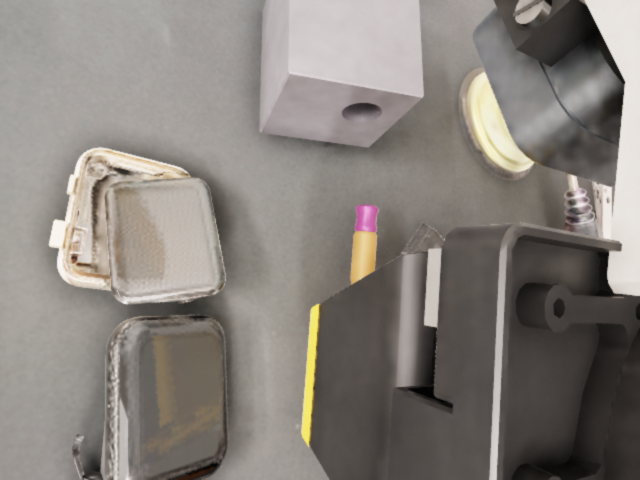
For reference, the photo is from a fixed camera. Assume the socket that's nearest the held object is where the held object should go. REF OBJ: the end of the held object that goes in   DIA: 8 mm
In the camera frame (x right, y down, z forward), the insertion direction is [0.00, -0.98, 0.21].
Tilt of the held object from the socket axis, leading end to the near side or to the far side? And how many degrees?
near side, 7 degrees
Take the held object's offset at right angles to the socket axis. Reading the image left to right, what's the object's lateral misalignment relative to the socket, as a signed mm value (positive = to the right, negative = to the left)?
+1.3 mm
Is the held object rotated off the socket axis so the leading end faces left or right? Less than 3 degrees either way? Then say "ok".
right
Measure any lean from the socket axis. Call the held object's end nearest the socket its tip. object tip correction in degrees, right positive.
-5
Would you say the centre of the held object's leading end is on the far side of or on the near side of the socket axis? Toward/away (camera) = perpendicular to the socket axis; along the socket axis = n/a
far side
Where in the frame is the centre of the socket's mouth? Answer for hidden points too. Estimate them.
(361, 112)
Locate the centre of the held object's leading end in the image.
(367, 206)
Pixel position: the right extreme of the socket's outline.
(382, 111)
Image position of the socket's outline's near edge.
(361, 102)
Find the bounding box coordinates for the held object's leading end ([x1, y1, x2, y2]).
[356, 204, 378, 208]
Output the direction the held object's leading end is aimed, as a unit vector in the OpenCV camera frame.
[0.08, -0.99, 0.08]
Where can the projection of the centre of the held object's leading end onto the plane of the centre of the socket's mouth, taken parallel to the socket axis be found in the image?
(365, 124)
